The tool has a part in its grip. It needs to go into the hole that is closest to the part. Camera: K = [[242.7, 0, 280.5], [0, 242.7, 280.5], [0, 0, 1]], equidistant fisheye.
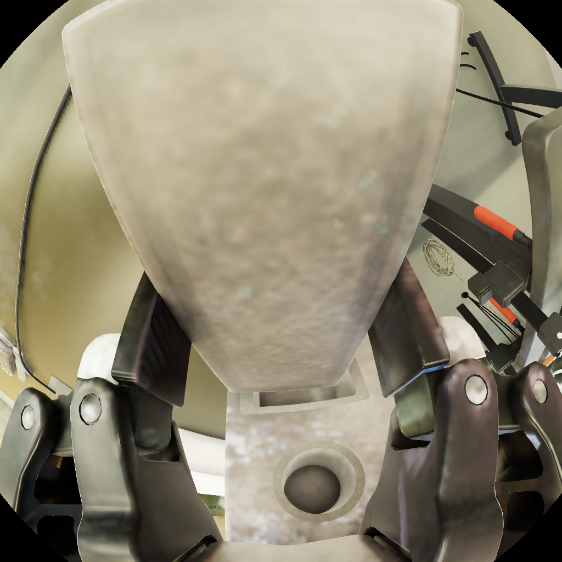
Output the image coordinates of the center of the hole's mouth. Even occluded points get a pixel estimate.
(302, 377)

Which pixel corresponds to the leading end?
(281, 362)

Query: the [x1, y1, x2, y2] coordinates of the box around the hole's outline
[252, 350, 357, 407]

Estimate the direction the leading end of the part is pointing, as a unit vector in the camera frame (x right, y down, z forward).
[0.03, 0.65, 0.76]

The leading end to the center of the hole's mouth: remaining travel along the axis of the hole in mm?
16 mm

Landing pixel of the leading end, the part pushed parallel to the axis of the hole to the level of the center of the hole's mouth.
(282, 380)

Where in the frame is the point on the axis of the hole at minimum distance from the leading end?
(303, 360)

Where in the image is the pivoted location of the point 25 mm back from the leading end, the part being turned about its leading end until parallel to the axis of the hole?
(279, 326)

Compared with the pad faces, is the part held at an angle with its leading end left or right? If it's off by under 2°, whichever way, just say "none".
none

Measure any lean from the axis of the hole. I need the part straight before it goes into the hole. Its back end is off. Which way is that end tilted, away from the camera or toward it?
Toward the camera.

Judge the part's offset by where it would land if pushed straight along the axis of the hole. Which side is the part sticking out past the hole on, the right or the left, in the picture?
left

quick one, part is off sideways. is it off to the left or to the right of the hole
to the left

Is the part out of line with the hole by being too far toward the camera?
Yes

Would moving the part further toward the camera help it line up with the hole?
No

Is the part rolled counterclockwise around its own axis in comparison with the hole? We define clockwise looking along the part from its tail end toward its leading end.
no

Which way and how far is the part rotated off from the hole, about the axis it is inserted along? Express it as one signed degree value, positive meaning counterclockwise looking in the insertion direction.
-2°

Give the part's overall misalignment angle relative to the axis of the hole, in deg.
15
